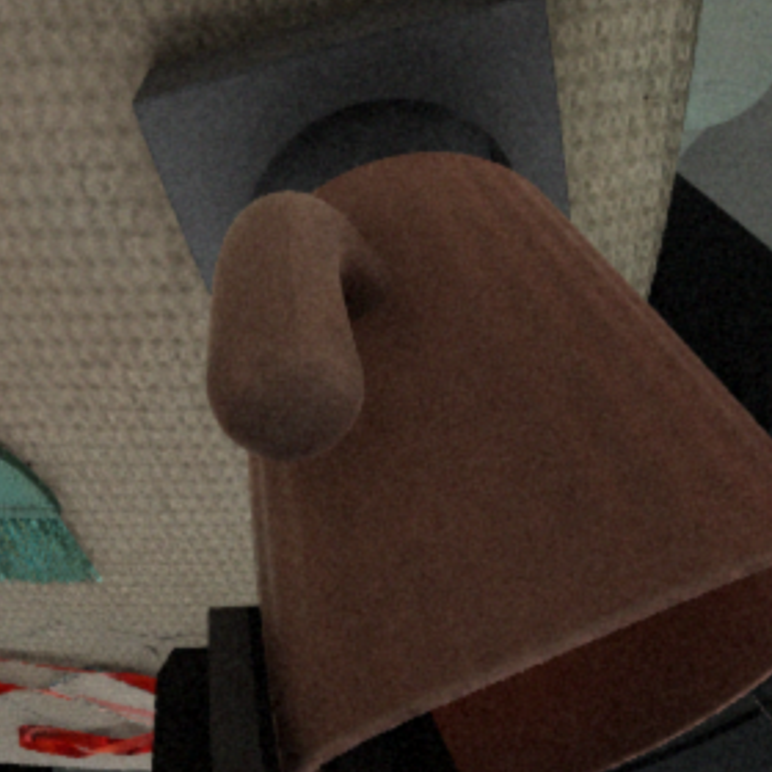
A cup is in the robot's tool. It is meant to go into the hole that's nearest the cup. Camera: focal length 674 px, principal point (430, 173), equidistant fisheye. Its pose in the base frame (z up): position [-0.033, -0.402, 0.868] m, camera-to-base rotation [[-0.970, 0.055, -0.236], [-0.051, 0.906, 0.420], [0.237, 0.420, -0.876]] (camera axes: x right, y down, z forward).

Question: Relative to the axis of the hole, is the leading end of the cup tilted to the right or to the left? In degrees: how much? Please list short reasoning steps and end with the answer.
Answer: Leading end at (413, 304)
50 mm back along its center line: (486, 476)
If it were straight, that would be at (480, 476)
The difference has a component of 6.3 px to the right
At about 6.06 px/mm, that's 6.3 / 6.06 = 1.0 mm
Its tail end leans asin(1.0 / 50) = 1° that way, so its leading end points to the left
Answer: 1° left
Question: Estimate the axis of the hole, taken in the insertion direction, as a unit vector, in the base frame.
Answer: [0.00, 0.00, -1.00]
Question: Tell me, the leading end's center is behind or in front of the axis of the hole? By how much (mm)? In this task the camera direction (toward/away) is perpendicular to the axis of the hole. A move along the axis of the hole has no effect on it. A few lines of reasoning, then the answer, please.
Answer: Leading end at (413, 304), hole at (388, 233)
Gap along the axis ≈ 39.0 mm
Pushed straight in, it lands at (382, 219)
Its miss has a component of 14.8 px toward the viewer
Scale that way ≈ 3.15 px/mm
Offset = 14.8 / 3.15 = 4.7 mm
Answer: 4.7 mm in front
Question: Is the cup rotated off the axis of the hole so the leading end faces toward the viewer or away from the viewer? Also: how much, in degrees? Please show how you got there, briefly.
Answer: Leading end at (413, 304)
50 mm back along its center line: (486, 476)
If it were straight, that would be at (480, 476)
The difference has a component of 2.3 px away from the viewer
At about 3.45 px/mm, that's 2.3 / 3.45 = 0.7 mm
Its tail end leans asin(0.7 / 50) = 1° that way, so its leading end points toward the viewer
Answer: 1° toward
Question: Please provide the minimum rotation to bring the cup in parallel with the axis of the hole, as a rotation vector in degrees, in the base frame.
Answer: [0, 1, 0]
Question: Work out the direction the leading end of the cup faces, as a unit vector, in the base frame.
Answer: [0.02, -0.01, -1.00]
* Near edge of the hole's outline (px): (342, 107)
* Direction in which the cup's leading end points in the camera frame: [-0.26, -0.42, 0.87]
